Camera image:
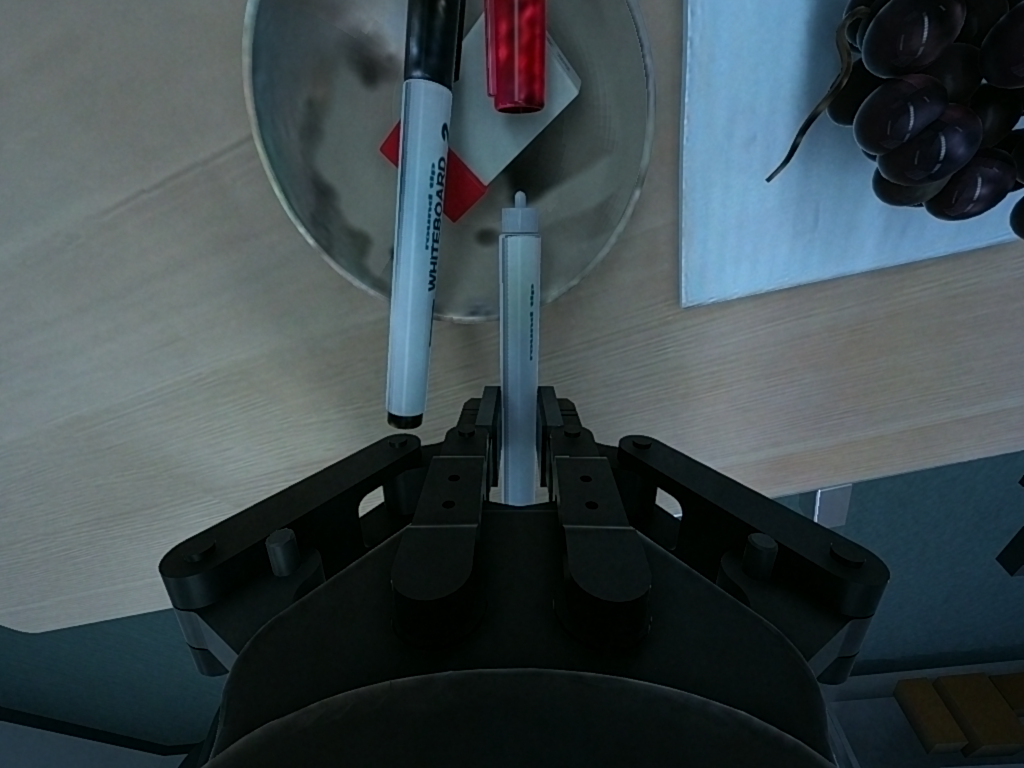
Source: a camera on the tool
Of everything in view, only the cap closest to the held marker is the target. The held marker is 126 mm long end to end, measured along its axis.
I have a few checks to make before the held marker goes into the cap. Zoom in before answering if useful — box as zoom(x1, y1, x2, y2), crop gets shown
zoom(330, 50, 640, 360)
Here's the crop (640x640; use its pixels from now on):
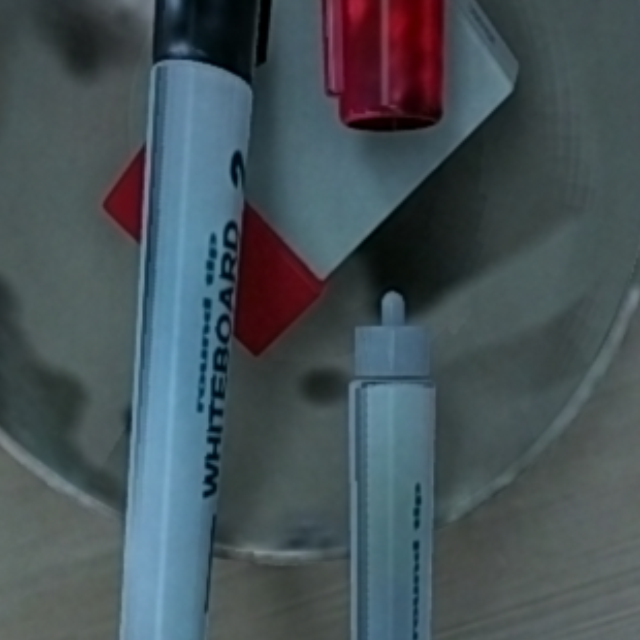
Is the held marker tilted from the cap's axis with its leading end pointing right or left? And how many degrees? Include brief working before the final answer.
Leading end at (392, 291)
50 mm back along its center line: (390, 610)
If it were straight, that would be at (394, 602)
The difference has a component of 4.1 px left
At about 5.72 px/mm, that's 4.1 / 5.72 = 0.7 mm
Its rear end leans asin(0.7 / 50) = 1° that way, so its leading end points right
So: 1° right
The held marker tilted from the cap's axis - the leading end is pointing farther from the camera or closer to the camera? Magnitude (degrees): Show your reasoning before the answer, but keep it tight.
Leading end at (392, 291)
50 mm back along its center line: (390, 610)
If it were straight, that would be at (394, 602)
The difference has a component of 9.1 px closer to the camera
At about 1.99 px/mm, that's 9.1 / 1.99 = 4.6 mm
Its rear end leans asin(4.6 / 50) = 5° that way, so its leading end points farther from the camera
So: 5° farther
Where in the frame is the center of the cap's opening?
(390, 124)
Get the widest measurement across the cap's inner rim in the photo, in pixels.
88
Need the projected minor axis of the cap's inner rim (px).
14
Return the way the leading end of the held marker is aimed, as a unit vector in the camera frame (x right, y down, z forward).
[0.00, -0.94, -0.35]
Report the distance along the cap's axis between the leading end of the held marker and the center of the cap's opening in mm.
21.7 mm
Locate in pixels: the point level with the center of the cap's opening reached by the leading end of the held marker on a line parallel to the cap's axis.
(391, 121)
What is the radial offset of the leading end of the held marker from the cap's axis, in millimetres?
2.2
